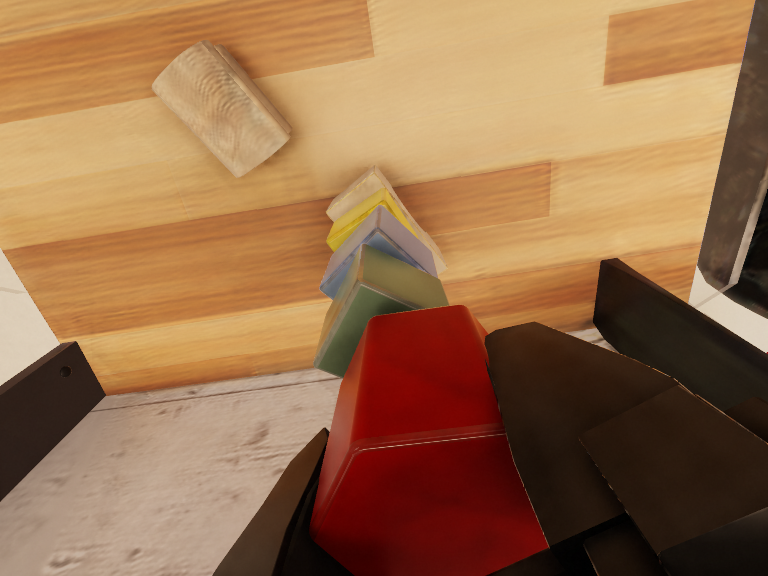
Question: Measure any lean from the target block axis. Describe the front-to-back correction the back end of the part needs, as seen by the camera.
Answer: Leaning away from the camera

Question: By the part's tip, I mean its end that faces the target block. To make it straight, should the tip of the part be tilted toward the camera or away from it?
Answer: The tip should be tilted 3° toward the camera.

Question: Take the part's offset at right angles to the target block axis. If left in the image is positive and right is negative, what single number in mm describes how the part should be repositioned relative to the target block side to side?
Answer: +9.8 mm

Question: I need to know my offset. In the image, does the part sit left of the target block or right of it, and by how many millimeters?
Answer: Right of it, 9.8 mm

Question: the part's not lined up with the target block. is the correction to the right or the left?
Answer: to the left

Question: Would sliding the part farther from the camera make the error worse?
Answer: Yes
